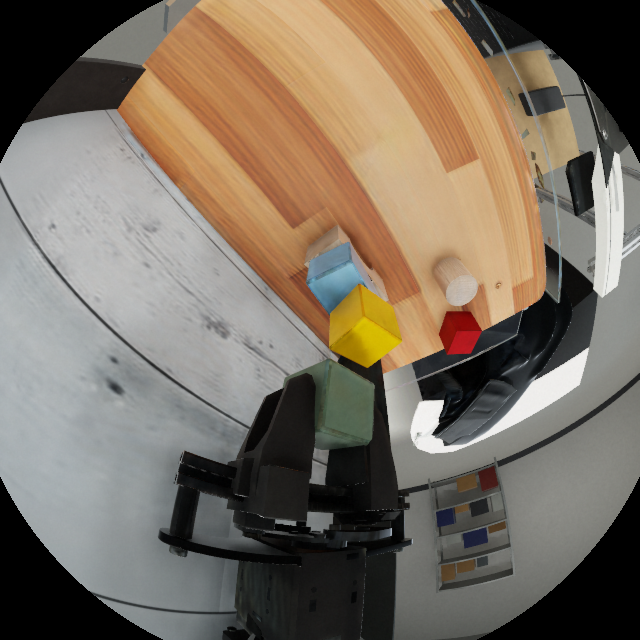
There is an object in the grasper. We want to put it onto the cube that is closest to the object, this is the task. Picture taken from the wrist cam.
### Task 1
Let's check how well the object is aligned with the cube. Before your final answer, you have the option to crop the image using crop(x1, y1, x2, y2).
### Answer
crop(190, 260, 430, 500)
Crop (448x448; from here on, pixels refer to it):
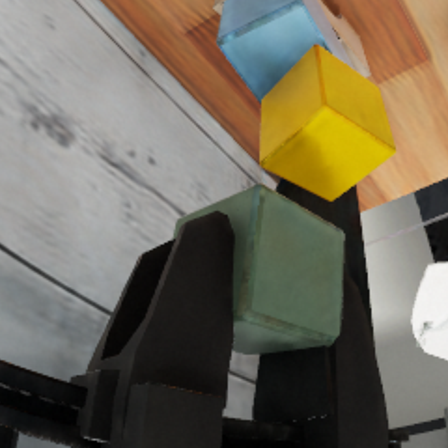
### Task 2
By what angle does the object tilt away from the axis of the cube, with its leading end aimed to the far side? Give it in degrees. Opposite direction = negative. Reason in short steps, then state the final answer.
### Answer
Leading end at (259, 224)
20 mm back along its center line: (249, 303)
If it were straight, that would be at (257, 298)
The difference has a component of 6.3 px to the far side
At about 2.03 px/mm, that's 6.3 / 2.03 = 3.1 mm
Its tail end leans asin(3.1 / 20) = 9° that way, so its leading end points to the near side
Final answer: -9
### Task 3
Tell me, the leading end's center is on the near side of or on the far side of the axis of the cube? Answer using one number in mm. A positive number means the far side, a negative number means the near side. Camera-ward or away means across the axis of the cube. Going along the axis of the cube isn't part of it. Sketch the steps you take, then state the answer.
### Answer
Leading end at (259, 224), cube at (328, 160)
Gap along the axis ≈ 22.3 mm
Pushed straight on, it lands at (261, 157)
Its miss has a component of 6.5 px to the near side
Scale that way ≈ 2.53 px/mm
Offset = 6.5 / 2.53 = 2.6 mm
Final answer: -2.6
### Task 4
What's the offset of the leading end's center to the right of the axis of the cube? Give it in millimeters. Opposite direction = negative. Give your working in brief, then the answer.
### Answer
Leading end at (259, 224), cube at (328, 160)
Gap along the axis ≈ 22.3 mm
Pushed straight on, it lands at (261, 157)
Its miss has a component of 67.4 px left
Scale that way ≈ 3.66 px/mm
Offset = 67.4 / 3.66 = 18.4 mm
Final answer: -18.4
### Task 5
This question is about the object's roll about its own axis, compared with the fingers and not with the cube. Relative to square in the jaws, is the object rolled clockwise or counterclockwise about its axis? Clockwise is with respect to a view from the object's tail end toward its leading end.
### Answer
clockwise
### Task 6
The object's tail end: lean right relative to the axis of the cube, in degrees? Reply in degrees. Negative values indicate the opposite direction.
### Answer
-6
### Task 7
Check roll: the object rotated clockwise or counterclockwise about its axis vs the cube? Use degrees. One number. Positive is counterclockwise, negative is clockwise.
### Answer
-9
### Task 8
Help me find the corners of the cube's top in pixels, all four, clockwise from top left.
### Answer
(257, 167), (324, 104), (399, 152), (331, 204)
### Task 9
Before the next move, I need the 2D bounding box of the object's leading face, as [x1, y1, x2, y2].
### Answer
[174, 178, 346, 256]
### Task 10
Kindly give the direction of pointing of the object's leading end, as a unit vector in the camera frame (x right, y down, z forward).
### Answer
[0.12, -0.76, 0.64]
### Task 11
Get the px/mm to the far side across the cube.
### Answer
2.5
